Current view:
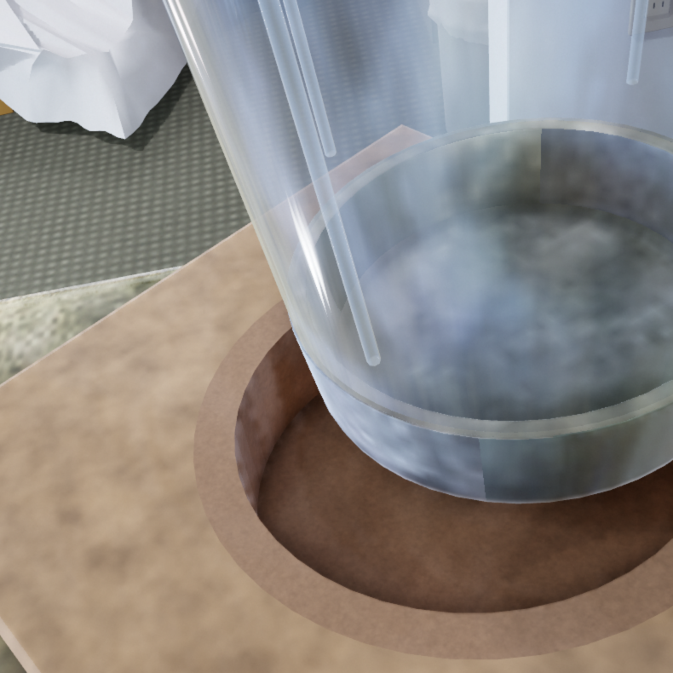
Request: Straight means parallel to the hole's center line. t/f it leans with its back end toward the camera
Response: true
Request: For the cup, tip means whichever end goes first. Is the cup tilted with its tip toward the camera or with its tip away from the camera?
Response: It's tilted 2.5° with its tip away from the camera.
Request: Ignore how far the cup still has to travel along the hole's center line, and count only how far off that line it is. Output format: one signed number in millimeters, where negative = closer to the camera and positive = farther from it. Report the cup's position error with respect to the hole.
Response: 14
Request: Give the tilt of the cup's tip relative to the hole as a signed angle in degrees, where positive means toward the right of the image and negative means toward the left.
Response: +1.5°
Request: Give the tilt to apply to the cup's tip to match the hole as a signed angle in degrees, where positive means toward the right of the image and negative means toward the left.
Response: -1.5°
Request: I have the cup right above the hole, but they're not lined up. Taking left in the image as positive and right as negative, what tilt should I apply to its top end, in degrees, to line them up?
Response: -1.5°
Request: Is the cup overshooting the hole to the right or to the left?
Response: right
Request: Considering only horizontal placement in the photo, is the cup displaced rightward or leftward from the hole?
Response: It's displaced rightward.
